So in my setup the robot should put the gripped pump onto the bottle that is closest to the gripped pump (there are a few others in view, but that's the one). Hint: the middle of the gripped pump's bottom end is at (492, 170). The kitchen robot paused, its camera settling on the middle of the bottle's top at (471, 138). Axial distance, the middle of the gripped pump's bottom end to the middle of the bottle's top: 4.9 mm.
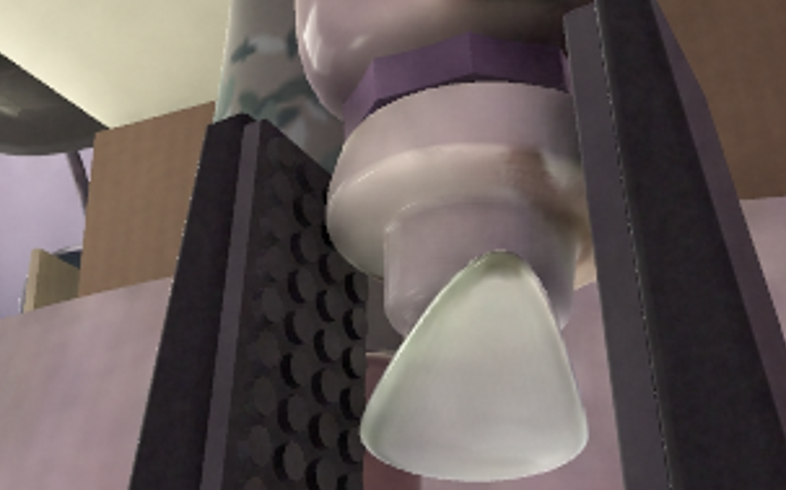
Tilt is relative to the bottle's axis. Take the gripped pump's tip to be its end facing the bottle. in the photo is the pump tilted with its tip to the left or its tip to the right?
right

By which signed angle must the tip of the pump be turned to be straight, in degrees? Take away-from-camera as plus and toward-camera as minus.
-10°

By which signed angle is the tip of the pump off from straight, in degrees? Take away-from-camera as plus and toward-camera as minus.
+10°

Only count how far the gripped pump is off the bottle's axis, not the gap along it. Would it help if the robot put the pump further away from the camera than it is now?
Yes

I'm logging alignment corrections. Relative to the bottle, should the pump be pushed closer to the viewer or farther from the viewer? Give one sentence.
It should be pushed farther from the viewer.

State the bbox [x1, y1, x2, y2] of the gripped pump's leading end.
[338, 74, 644, 246]

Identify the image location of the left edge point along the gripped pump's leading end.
(340, 173)

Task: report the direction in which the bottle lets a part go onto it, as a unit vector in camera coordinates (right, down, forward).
[-0.09, -0.87, 0.48]

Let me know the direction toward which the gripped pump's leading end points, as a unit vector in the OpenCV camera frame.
[0.00, -0.78, 0.63]

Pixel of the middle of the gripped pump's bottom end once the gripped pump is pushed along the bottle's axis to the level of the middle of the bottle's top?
(487, 128)

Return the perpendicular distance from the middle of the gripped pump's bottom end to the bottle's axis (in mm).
2.8 mm

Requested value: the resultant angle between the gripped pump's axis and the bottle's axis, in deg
11°
